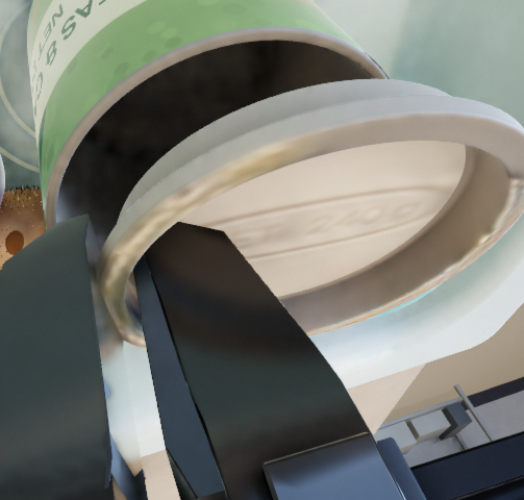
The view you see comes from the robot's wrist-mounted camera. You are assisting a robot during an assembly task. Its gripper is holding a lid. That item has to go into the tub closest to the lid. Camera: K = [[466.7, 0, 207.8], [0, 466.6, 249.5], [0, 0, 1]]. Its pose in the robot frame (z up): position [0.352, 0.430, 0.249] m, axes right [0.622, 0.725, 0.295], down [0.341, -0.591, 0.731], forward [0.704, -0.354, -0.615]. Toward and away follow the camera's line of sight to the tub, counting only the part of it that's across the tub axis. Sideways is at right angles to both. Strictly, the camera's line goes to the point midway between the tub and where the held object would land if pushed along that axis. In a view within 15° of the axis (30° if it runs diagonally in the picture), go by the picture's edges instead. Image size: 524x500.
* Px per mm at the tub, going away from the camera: 3.8
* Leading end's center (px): (291, 222)
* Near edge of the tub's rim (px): (152, 73)
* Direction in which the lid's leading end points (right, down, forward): [-0.22, -0.84, 0.50]
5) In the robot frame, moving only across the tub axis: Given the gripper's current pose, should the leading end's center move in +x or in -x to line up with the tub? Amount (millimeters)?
-x, 2.9 mm
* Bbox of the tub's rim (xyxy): [58, 39, 393, 311]
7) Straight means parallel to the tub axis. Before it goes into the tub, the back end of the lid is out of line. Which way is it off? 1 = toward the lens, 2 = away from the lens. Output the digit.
2
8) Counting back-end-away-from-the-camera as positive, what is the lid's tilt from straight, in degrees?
6.5 degrees
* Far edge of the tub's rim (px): (280, 284)
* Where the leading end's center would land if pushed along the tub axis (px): (273, 191)
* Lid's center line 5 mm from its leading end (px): (301, 248)
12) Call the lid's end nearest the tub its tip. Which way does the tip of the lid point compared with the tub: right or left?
Right
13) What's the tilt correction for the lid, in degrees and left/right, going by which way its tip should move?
7.8° left
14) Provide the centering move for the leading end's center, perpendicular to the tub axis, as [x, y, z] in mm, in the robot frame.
[-2.9, -6.7, 0.0]
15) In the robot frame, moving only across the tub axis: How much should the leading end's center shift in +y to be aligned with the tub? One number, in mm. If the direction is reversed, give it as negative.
-6.7
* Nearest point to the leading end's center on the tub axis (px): (250, 241)
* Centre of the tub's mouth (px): (234, 209)
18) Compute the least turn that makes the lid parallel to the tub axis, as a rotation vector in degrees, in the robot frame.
[-9, -4, 0]
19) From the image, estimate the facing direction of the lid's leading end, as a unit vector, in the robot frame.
[-0.07, 0.16, -0.98]
